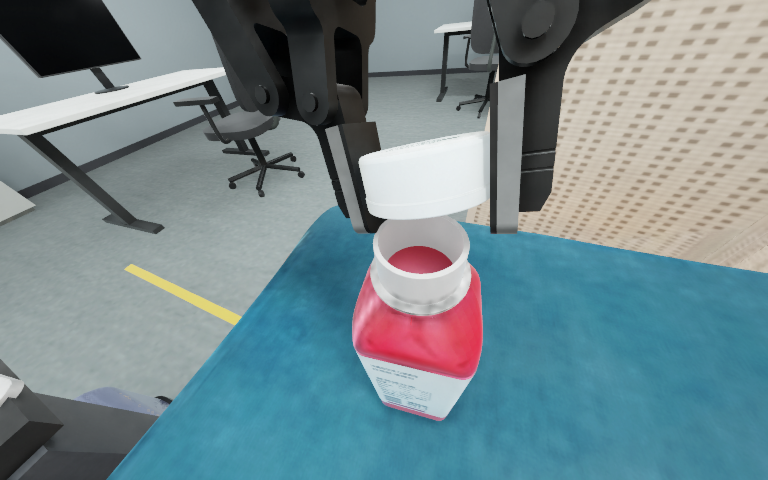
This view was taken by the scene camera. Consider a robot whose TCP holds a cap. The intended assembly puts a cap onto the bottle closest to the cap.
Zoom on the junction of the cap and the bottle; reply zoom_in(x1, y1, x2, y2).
zoom_in(300, 80, 540, 320)
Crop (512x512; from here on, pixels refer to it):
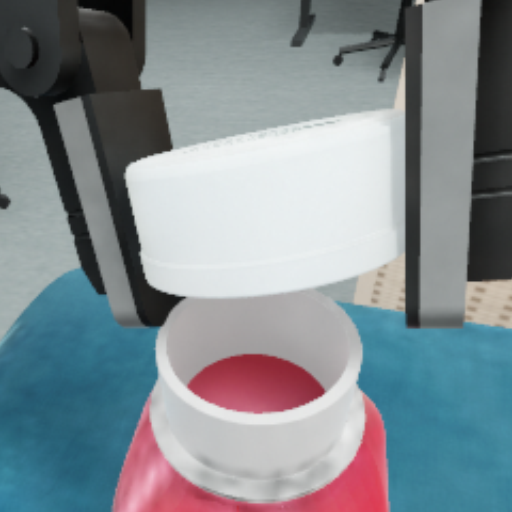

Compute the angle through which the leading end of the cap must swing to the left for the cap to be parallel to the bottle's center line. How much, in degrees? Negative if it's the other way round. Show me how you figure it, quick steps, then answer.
Leading end at [271, 251]
10 mm back along its center line: [263, 186]
If it were straight, that would be at [274, 193]
The difference has a component of 10.9 px to the left
At about 6.99 px/mm, that's 10.9 / 6.99 = 1.6 mm
Its rear end leans asin(1.6 / 10) = 9° that way, so its leading end points to the right
Answer: +9

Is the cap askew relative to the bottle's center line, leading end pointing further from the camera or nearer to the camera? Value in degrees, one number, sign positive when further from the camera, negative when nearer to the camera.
-20

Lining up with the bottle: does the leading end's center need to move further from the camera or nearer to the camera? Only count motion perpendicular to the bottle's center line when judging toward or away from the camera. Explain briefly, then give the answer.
Leading end at [271, 251], bottle at [255, 339]
Gap along the axis ≈ 13.0 mm
Pushed straight on, it lands at [268, 313]
Its miss has a component of 27.0 px further from the camera
Scale that way ≈ 4.05 px/mm
Offset = 27.0 / 4.05 = 6.7 mm
Answer: nearer
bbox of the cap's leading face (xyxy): [146, 218, 413, 299]
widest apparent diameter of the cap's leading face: 270 px
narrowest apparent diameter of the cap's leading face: 71 px
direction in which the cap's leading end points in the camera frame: [0.19, 0.90, 0.39]
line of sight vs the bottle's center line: 45°
